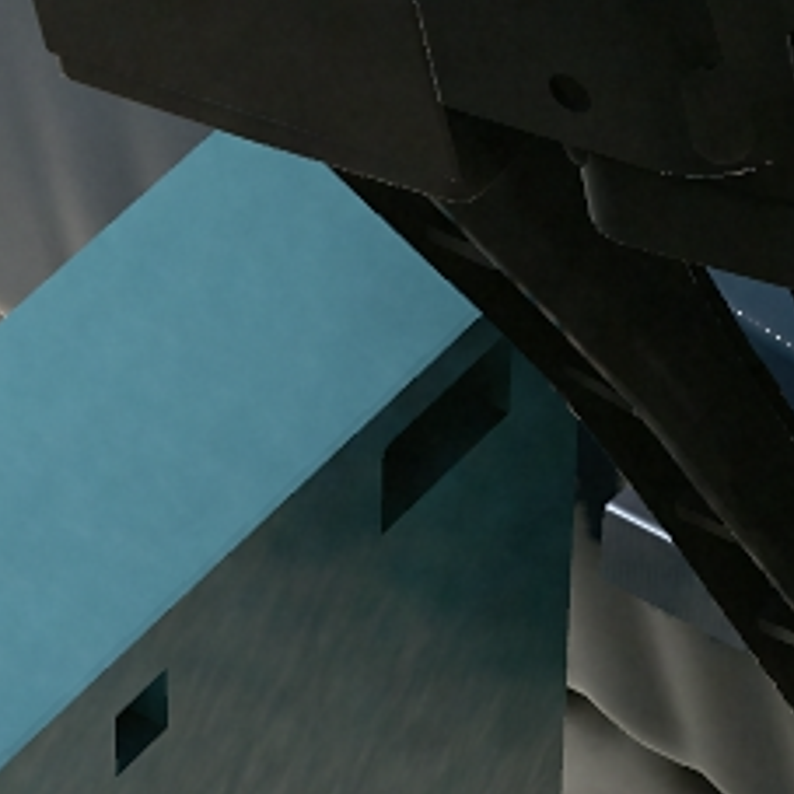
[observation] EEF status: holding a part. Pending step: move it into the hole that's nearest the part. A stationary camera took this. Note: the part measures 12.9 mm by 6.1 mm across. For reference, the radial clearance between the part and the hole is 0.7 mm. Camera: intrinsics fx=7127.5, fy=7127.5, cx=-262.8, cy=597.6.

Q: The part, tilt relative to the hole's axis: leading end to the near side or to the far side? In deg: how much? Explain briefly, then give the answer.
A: Leading end at (658,488)
10 mm back along its center line: (789,554)
If it were straight, that would be at (790,552)
The difference has a component of 0.2 px to the far side
At about 5.76 px/mm, that's 0.2 / 5.76 = 0.0 mm
Its back end leans asin(0.0 / 10) = 0° that way
=> 0 degrees

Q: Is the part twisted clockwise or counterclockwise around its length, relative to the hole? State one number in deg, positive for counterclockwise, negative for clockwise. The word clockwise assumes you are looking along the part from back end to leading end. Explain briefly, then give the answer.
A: Across its leading end, its midline runs from (601,543) to (715,435)
Matched to the hole, that would run from (601,544) to (715,433)
So it's rolled about 1° clockwise
=> -1

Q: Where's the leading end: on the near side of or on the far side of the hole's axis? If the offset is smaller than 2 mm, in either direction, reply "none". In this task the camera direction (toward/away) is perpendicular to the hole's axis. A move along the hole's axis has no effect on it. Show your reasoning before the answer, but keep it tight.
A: Leading end at (658,488), hole at (446,431)
Gap along the axis ≈ 11.0 mm
Pushed straight in, it lands at (517,420)
Its miss has a component of 58.3 px to the far side
Scale that way ≈ 6.32 px/mm
Offset = 58.3 / 6.32 = 9.2 mm
=> far side

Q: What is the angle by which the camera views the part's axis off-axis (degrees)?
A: 68

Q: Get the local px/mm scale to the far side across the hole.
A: 6.4

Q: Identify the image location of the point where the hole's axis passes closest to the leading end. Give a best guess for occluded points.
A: (590,500)
